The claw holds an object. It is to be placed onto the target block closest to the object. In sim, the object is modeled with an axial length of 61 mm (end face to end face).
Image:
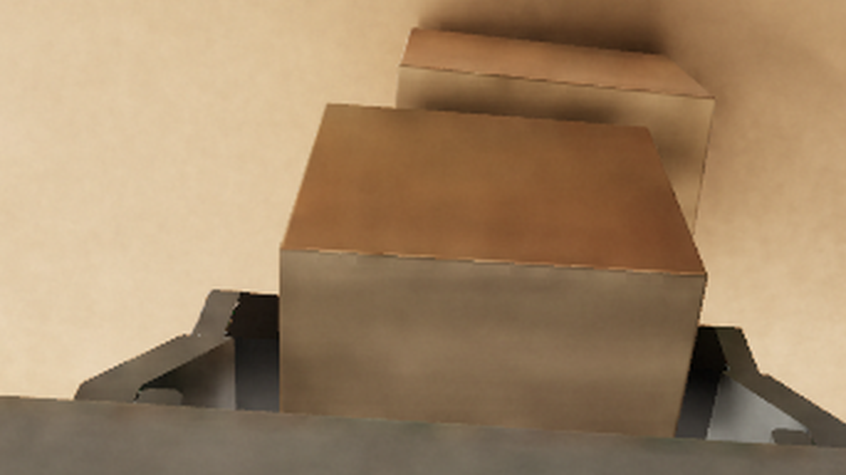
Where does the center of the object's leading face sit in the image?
(476,261)
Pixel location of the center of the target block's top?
(542,232)
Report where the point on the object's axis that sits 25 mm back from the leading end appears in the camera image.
(477,325)
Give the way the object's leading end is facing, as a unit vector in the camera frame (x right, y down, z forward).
[-0.06, -0.51, 0.86]
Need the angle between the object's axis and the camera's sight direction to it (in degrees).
26°
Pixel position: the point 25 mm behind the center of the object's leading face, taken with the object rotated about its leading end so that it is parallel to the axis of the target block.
(477,303)
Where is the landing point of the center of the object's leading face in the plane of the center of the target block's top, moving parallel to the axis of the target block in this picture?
(475,253)
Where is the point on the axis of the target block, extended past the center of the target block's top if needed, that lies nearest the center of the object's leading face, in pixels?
(543,239)
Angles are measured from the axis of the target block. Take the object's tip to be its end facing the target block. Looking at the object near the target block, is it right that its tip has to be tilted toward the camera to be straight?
No
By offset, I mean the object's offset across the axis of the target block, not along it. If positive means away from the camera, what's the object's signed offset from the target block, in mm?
+2.5 mm
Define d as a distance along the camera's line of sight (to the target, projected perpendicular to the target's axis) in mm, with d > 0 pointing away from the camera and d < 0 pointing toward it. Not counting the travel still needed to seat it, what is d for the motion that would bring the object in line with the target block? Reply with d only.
-2.5
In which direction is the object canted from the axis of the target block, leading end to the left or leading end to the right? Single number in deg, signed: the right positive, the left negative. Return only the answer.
1
